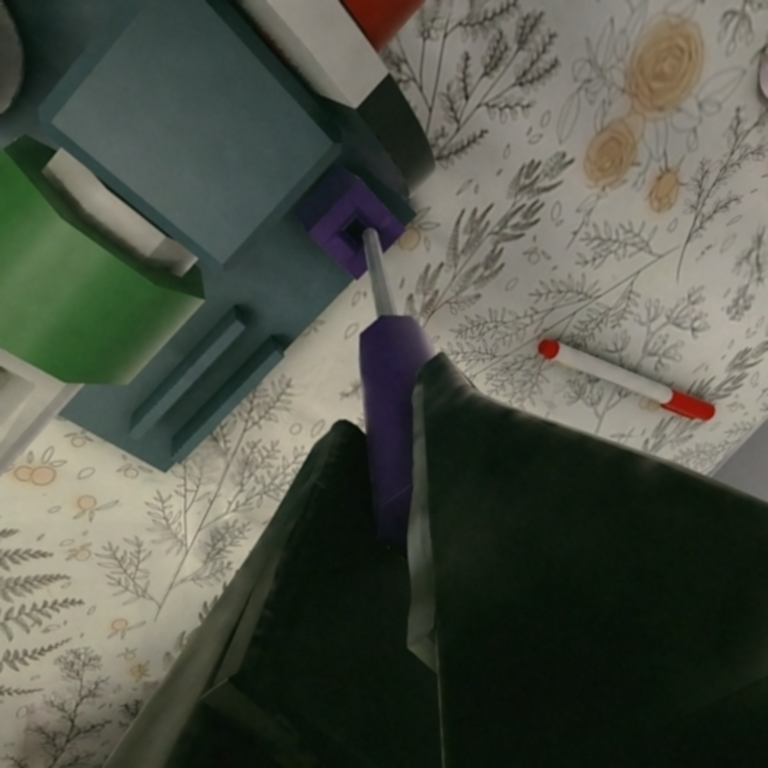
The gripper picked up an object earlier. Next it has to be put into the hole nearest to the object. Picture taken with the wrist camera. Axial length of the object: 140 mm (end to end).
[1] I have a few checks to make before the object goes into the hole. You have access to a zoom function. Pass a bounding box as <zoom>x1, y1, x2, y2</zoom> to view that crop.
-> <zoom>300, 170, 410, 280</zoom>
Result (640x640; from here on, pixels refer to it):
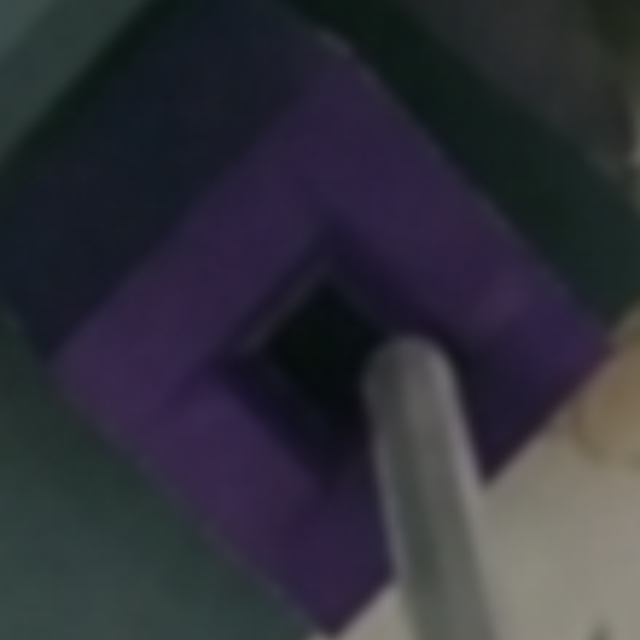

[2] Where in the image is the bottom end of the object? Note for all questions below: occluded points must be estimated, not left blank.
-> (405, 369)

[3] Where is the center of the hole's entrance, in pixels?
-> (338, 360)

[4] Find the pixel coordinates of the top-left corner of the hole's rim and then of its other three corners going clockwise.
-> (340, 228), (462, 356), (336, 487), (211, 364)

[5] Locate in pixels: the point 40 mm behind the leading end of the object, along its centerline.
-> (455, 608)

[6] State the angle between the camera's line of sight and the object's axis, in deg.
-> 18°

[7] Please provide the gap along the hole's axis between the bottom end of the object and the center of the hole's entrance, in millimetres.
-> 1.8 mm

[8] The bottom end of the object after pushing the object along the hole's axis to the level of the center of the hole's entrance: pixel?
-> (397, 362)

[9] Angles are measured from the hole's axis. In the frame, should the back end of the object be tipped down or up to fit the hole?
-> up

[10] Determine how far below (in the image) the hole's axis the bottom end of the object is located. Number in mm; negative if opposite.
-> 0.4

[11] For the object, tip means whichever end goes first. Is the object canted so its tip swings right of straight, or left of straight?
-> Right

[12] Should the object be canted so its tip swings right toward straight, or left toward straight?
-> Left
